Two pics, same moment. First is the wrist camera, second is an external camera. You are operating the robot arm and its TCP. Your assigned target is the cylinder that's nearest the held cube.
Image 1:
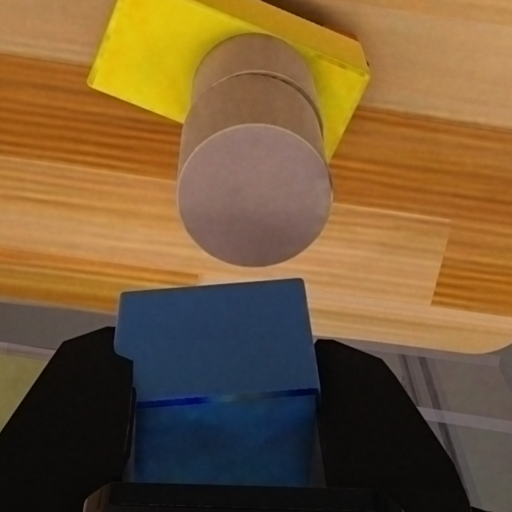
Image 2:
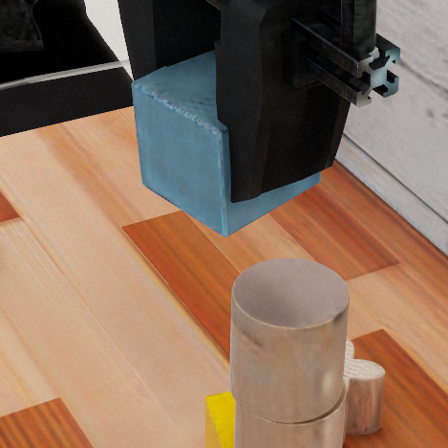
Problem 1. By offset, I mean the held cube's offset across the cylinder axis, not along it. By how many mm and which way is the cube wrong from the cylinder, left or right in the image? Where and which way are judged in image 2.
15.2 mm left
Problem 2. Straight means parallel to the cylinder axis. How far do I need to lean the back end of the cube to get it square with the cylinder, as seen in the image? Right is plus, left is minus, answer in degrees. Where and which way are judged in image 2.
3°
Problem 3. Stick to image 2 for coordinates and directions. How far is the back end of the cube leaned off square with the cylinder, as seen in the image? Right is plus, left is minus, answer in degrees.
-3°
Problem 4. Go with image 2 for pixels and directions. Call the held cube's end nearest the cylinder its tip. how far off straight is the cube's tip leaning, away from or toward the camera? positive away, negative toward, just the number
+3°
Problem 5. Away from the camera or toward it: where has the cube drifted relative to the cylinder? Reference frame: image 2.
Toward it
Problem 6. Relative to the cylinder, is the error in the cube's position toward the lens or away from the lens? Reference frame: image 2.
Toward the lens
